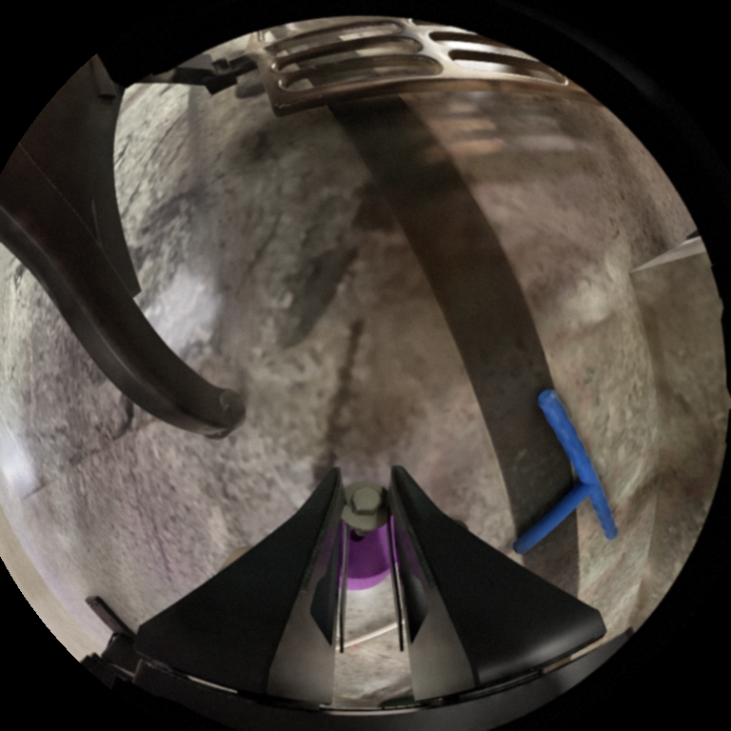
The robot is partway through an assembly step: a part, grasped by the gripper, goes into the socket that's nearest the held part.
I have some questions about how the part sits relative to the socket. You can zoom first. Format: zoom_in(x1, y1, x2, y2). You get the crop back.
zoom_in(310, 490, 410, 590)
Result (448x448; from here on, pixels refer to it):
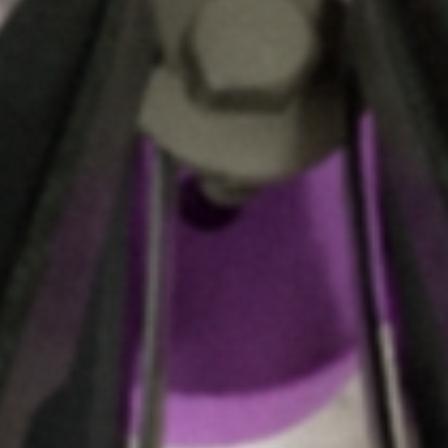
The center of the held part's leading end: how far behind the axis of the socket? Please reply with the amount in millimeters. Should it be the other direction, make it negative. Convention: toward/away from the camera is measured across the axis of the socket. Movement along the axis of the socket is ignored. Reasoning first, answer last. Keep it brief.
Leading end at [229, 179], socket at [208, 200]
Gap along the axis ≈ 10.3 mm
Pushed straight in, it lands at [223, 218]
Its miss has a component of 16.1 px toward the viewer
Scale that way ≈ 9.13 px/mm
Offset = 16.1 / 9.13 = 1.8 mm
Answer: -1.8
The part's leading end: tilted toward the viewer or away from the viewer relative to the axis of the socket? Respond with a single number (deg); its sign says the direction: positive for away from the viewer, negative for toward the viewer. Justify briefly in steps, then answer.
Leading end at [229, 179]
20 mm back along its center line: [245, 78]
If it were straight, that would be at [244, 82]
The difference has a component of 4.2 px away from the viewer
At about 11.1 px/mm, that's 4.2 / 11.1 = 0.4 mm
Its back end leans asin(0.4 / 20) = 1° that way, so its leading end points toward the viewer
Answer: -1
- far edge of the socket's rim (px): [213, 170]
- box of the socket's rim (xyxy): [173, 170, 243, 231]
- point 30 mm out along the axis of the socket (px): [225, 62]
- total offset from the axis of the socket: 2.4 mm
